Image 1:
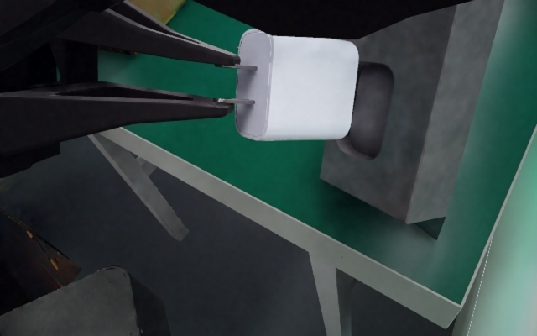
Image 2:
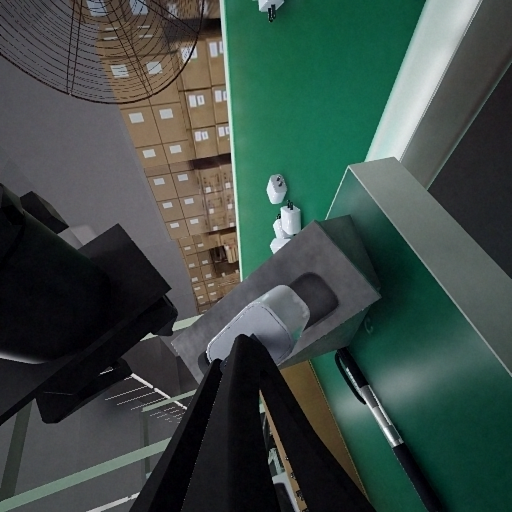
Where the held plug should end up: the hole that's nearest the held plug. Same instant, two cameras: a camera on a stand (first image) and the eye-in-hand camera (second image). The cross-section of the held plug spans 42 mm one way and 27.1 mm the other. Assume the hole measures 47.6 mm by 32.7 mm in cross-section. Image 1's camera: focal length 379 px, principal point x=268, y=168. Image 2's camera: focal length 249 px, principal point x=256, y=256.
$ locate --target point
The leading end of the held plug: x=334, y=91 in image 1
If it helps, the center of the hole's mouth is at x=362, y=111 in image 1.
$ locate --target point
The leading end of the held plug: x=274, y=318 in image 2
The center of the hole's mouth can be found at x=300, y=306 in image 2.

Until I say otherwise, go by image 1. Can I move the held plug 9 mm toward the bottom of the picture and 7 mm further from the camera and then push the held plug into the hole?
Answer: No. Roll the held plug 5 degrees clockwise, as seen from its back end. Then make that move, and push it straight in.
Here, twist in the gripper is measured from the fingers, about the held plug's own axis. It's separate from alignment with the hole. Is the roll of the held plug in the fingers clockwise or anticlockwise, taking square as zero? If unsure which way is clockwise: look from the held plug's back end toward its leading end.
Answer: Anticlockwise
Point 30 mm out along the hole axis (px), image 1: x=315, y=109
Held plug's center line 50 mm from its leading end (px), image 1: x=235, y=83
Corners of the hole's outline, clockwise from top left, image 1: x=348, y=59, x=397, y=65, x=377, y=165, x=333, y=148
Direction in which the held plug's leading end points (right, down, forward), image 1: [0.84, -0.06, 0.54]
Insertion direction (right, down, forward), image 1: [0.85, -0.06, 0.52]
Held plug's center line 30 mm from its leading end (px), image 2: x=257, y=337
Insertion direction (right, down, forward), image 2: [0.34, -0.07, 0.94]
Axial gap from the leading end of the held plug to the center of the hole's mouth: 26 mm
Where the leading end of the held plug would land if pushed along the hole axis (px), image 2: x=284, y=307
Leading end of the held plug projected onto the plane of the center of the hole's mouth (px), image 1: x=374, y=93
